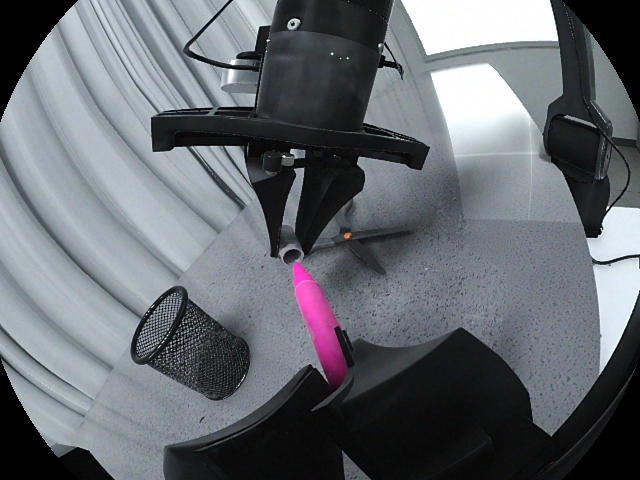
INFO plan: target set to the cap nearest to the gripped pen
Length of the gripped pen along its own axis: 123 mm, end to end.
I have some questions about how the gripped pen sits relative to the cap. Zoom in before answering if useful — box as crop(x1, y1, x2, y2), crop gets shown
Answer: crop(250, 210, 350, 310)
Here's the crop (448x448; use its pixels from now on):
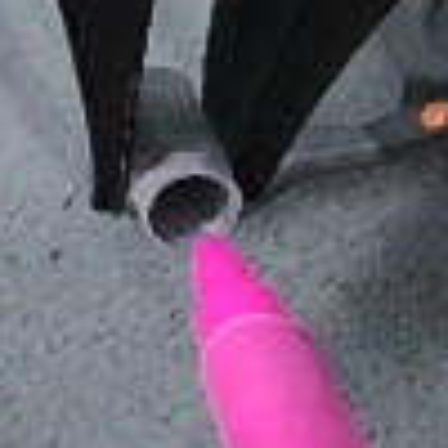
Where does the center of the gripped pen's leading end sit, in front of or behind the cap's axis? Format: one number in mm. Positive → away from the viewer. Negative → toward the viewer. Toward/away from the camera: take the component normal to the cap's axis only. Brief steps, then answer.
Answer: Leading end at (205, 237), cap at (190, 211)
Gap along the axis ≈ 4.0 mm
Pushed straight in, it lands at (199, 221)
Its miss has a component of 12.4 px away from the viewer
Scale that way ≈ 5.55 px/mm
Offset = 12.4 / 5.55 = 2.2 mm
Answer: 2.2
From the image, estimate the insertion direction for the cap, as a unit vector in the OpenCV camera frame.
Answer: [-0.31, -0.49, 0.82]
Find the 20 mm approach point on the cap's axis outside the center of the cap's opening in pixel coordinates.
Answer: (224, 296)
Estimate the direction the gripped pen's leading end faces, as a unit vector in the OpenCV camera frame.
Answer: [-0.32, -0.52, 0.79]
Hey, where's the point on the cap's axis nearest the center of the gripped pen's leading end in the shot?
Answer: (196, 227)
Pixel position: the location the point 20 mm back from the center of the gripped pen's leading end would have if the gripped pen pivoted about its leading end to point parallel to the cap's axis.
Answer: (241, 326)
